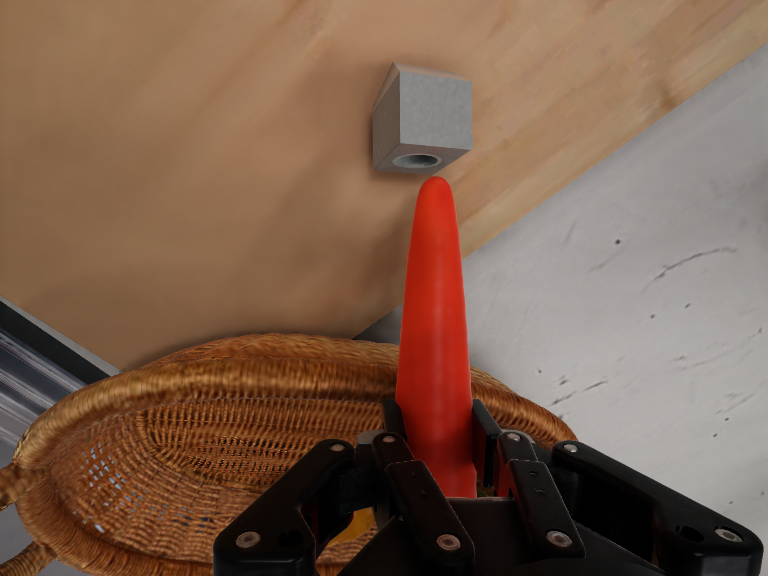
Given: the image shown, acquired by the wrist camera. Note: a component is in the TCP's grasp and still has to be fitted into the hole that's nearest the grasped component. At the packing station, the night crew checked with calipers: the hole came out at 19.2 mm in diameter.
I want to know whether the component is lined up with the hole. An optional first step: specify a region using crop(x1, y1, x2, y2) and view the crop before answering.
crop(340, 100, 550, 310)
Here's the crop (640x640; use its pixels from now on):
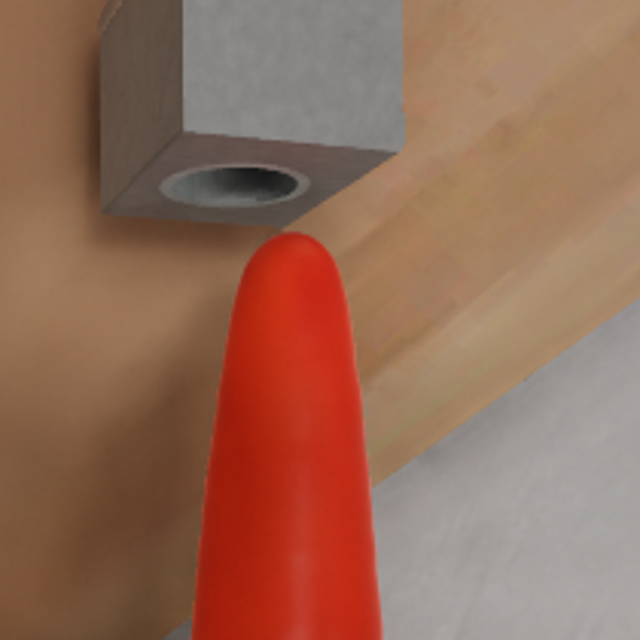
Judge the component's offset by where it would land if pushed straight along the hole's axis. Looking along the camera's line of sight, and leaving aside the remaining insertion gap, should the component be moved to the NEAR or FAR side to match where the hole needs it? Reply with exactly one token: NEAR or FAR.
FAR
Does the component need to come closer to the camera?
No.
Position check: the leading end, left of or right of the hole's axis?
Right
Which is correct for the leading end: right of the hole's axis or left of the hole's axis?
Right
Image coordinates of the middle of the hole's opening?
(234, 186)
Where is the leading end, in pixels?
(290, 233)
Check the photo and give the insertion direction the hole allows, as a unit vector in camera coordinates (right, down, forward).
[-0.01, -1.00, 0.00]
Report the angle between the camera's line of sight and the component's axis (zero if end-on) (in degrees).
76.9 degrees
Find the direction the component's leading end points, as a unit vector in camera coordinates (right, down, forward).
[-0.02, -1.00, -0.02]
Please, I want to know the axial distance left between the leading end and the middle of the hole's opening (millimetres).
8.5 mm
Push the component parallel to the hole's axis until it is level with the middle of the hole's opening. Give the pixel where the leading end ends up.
(290, 175)
